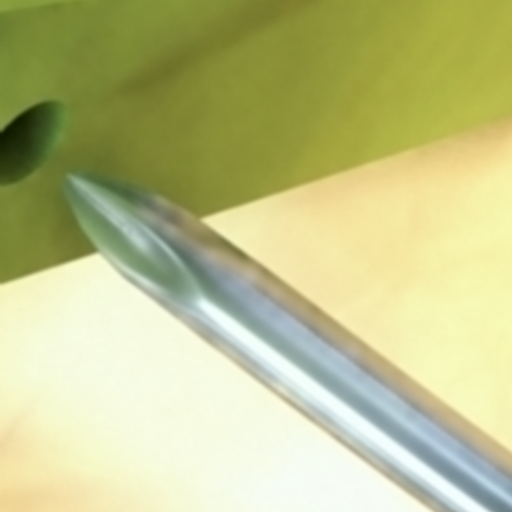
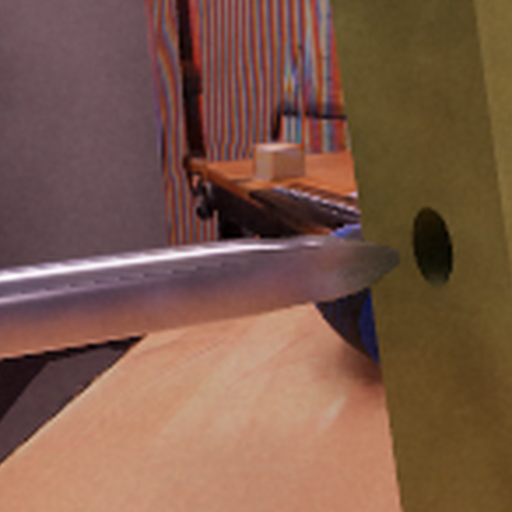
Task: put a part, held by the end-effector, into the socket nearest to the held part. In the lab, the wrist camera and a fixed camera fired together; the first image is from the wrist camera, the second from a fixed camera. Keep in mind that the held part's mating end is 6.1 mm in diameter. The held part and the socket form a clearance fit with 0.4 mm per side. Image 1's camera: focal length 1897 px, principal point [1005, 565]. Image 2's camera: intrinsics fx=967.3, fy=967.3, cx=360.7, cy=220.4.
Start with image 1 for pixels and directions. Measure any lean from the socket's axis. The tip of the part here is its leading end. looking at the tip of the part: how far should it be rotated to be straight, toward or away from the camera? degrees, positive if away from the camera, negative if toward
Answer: -3°

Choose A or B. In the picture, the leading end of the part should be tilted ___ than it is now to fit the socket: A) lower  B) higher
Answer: B

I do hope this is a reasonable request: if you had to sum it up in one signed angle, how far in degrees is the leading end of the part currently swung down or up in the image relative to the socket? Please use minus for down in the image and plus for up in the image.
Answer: -2°
